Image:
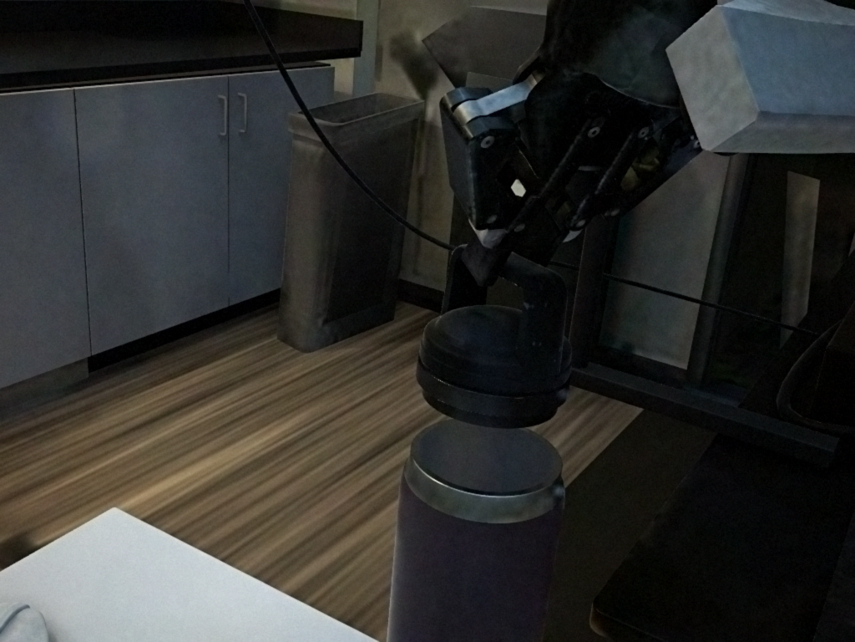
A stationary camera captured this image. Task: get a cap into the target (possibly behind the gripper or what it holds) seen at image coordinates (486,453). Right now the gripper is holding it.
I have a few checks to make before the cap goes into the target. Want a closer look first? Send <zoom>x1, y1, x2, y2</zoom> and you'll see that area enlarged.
<zoom>330, 170, 750, 590</zoom>
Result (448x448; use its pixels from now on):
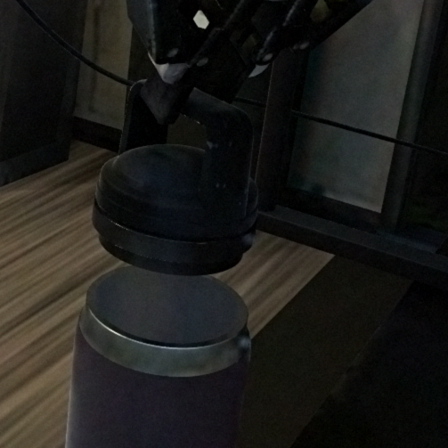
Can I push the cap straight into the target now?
No. Swing the cap's rear end 2° toward the viewer, pivoting on its bottom. Shift the cap 0.19 cm to the right and 0.87 cm toward the viewer. Then guide it straight in.
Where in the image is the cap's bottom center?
[170, 241]
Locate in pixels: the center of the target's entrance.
[167, 302]
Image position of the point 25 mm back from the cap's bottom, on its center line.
[177, 193]
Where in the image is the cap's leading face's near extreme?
[166, 274]
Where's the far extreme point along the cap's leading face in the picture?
[174, 214]
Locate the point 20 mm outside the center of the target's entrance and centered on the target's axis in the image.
[171, 265]
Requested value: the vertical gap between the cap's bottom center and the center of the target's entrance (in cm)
2.81
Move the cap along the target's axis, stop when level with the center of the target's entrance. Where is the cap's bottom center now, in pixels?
[164, 293]
